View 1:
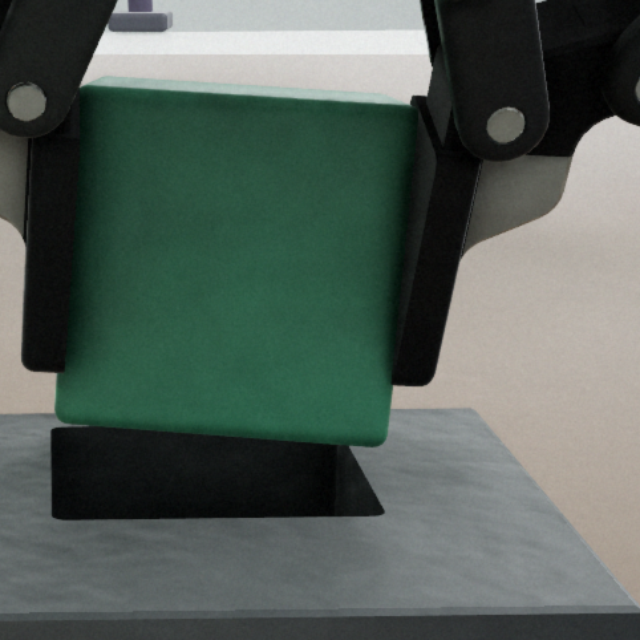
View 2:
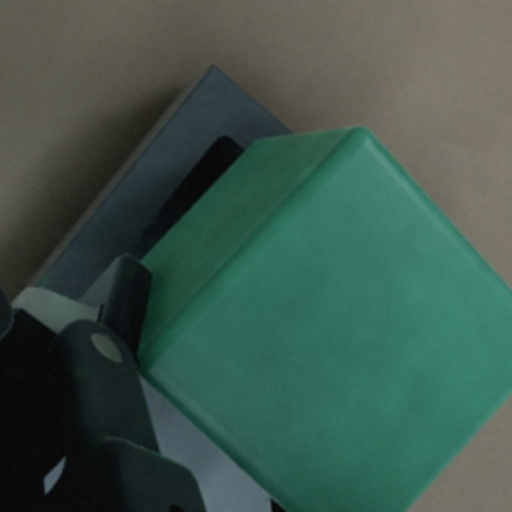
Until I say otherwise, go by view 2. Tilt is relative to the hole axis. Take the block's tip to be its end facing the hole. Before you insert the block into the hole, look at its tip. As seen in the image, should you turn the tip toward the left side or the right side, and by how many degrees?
The right side, 5 degrees
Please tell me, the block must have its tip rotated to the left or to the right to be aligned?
To the right.
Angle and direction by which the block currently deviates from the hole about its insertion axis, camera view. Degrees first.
5° clockwise
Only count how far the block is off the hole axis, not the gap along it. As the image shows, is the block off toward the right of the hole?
Yes
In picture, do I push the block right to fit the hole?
No
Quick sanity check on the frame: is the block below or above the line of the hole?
Below
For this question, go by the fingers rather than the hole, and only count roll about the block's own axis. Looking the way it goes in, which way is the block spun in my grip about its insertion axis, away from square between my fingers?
Clockwise
